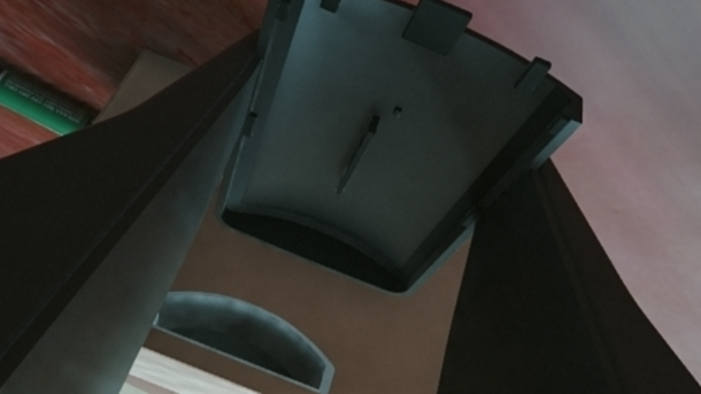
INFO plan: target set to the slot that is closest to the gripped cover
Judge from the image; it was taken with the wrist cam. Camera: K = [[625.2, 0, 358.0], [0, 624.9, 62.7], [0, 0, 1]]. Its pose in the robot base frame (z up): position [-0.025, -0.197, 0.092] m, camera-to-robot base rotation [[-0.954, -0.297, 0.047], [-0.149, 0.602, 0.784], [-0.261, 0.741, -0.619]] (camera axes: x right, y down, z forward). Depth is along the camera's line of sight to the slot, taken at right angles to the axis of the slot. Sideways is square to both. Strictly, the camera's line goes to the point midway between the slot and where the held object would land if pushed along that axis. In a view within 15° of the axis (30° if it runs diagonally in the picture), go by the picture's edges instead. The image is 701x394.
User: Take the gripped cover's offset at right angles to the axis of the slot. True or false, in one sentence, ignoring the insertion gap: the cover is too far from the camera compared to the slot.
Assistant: True, it is too far from the camera.
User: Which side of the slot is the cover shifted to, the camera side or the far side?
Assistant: The far side, 9.3 mm.
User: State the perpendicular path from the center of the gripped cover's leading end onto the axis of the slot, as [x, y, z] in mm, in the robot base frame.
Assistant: [5.8, -0.6, 8.5]
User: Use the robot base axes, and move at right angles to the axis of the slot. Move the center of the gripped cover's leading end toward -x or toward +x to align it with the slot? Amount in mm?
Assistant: 5.8 mm +x
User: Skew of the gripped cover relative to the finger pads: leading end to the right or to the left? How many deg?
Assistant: 0 deg
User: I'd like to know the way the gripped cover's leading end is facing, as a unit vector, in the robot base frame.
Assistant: [0.12, 0.99, 0.09]
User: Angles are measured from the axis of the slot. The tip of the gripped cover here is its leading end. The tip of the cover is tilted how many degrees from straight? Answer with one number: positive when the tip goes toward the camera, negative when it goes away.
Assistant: +5°
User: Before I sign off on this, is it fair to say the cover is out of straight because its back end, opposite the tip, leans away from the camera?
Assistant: Yes
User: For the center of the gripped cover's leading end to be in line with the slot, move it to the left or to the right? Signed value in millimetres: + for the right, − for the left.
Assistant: -4.4
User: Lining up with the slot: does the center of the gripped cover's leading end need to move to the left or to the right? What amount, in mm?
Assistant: 4.4 mm left
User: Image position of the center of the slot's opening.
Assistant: (242, 330)
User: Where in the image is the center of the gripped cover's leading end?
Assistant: (315, 244)
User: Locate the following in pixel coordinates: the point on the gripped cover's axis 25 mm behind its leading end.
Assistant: (355, 174)
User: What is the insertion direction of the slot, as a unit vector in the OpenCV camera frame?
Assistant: [-0.25, 0.57, 0.78]
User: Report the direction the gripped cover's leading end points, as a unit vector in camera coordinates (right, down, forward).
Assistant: [-0.29, 0.63, 0.73]
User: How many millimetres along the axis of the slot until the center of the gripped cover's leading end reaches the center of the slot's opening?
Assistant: Unclear from nearly end-on: about 30 to 46 mm. A look from the side would help.
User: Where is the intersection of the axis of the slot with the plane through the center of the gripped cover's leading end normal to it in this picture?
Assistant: (267, 279)
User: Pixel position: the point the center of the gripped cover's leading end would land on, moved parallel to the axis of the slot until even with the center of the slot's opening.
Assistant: (281, 301)
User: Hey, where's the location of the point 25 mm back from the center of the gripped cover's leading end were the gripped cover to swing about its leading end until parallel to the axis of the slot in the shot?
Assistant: (349, 186)
